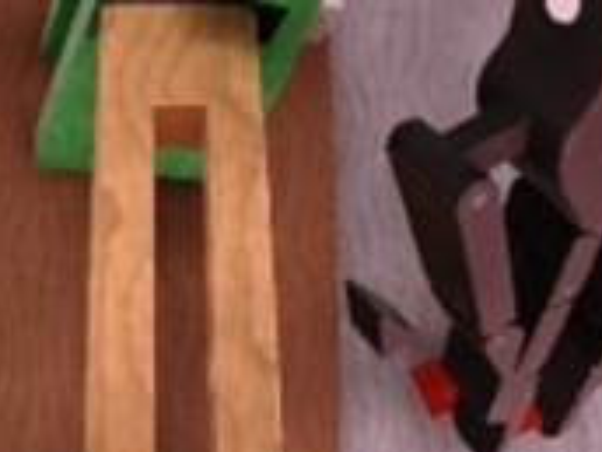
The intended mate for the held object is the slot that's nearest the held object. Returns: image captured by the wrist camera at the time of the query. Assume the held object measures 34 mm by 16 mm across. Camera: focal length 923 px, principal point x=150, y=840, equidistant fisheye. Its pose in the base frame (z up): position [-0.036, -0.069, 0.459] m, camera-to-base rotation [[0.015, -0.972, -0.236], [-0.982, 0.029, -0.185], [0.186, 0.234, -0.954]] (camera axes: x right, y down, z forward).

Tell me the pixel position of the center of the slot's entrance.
x=204, y=15
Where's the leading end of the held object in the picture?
x=176, y=26
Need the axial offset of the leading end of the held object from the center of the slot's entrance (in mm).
2.1 mm
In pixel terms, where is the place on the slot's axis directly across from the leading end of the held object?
x=204, y=22
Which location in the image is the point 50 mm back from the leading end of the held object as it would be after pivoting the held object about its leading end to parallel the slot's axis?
x=175, y=197
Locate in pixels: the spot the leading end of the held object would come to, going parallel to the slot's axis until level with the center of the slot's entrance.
x=176, y=19
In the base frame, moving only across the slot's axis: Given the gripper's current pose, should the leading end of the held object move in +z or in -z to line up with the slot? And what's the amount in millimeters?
+z, 3.3 mm
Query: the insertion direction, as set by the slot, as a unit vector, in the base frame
[1.00, 0.00, 0.00]
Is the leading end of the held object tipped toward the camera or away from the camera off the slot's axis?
away
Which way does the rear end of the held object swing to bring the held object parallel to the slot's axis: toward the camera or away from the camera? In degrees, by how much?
away, 12.7°
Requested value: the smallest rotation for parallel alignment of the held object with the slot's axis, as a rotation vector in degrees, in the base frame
[0, -13, 2]
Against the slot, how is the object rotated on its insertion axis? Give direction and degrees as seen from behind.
Anticlockwise 12.0°
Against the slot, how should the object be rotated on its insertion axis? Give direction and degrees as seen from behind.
Clockwise 12.0°
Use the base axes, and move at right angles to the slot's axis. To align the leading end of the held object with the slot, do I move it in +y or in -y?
-y
